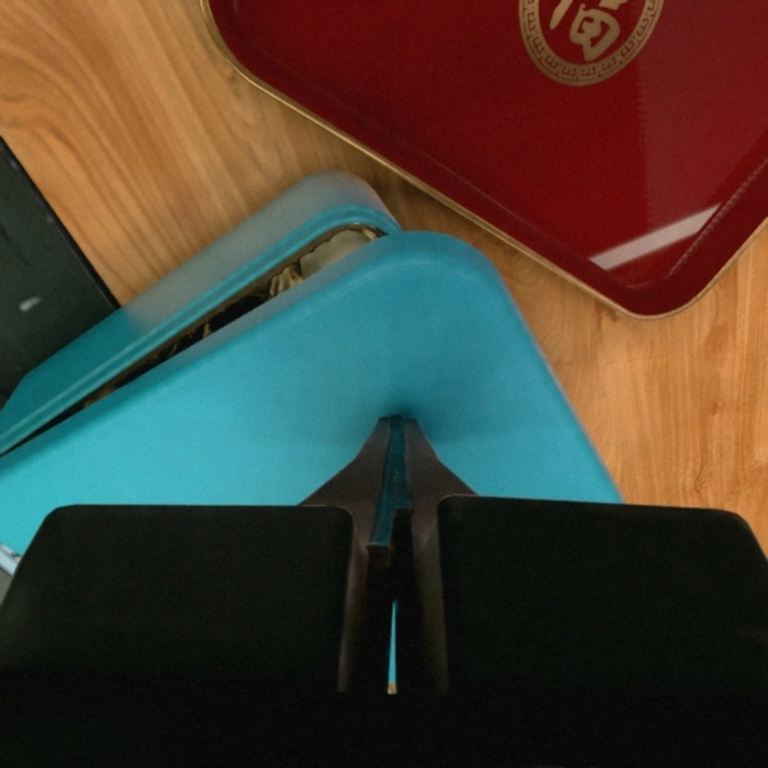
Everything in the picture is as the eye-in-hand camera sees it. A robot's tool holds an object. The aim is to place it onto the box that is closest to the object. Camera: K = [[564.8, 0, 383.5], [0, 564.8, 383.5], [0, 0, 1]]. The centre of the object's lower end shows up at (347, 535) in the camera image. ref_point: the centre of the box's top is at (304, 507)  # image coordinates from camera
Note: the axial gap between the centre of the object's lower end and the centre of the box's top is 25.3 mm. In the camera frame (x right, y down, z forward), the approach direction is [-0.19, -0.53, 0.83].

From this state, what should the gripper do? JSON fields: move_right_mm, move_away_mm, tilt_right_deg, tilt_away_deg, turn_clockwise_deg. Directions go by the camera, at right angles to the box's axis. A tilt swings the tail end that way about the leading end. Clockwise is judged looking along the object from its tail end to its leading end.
{"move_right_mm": -14.7, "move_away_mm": 7.4, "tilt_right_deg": 11, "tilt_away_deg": -7, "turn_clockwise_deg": 1}
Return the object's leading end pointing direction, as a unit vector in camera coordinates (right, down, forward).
[0.00, -0.64, 0.76]
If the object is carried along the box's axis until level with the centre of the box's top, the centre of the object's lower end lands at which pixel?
(338, 488)
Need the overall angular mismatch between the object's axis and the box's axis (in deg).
13.1°
